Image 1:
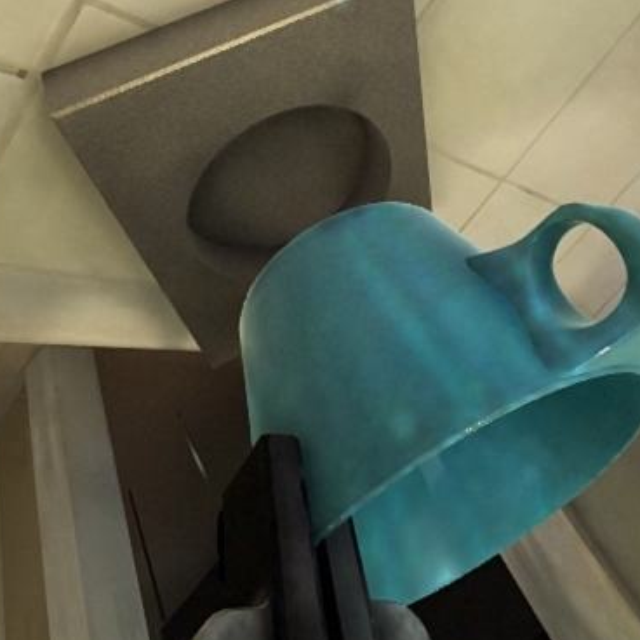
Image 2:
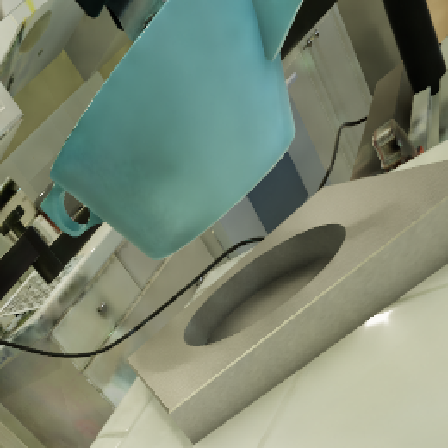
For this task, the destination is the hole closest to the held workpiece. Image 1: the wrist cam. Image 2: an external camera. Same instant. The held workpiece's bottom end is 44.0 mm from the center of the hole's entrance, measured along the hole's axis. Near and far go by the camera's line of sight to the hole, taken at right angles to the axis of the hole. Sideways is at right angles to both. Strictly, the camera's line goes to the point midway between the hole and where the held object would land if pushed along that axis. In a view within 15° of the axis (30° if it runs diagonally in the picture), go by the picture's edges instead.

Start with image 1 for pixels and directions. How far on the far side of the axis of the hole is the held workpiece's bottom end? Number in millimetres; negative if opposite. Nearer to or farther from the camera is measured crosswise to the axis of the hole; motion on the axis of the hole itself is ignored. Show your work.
Image 1: leading end at [350, 287], hole at [297, 200]
Image 2: leading end at [217, 205], hole at [254, 288]
Let g be the gap along the axis, d the offset away from image 1's camera, and s the offset to the right in image 1
s ≈ -0.3 mm
In image 1 it looks 29.5 mm out along the axis: 0.74 g + 0.67 d = 29.5
In image 2 it looks 42.1 mm out along the axis: 0.94 g - 0.15 d - 0.31 s = 42.1
Solving: g = 44.0 mm, d = -4.5 mm
=> -4.5
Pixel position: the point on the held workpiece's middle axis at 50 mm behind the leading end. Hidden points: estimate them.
[443, 447]
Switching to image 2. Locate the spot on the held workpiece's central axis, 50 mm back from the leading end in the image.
[156, 102]
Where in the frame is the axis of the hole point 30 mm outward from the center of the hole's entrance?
[224, 238]
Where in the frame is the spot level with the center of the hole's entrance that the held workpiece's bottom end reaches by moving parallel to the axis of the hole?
[261, 281]
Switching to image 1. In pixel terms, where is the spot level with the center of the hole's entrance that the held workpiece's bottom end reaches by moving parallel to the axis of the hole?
[291, 193]
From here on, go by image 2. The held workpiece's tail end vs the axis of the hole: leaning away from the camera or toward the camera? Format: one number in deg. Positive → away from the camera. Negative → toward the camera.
2
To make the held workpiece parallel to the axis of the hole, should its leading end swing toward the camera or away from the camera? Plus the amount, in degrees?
Away, 2°
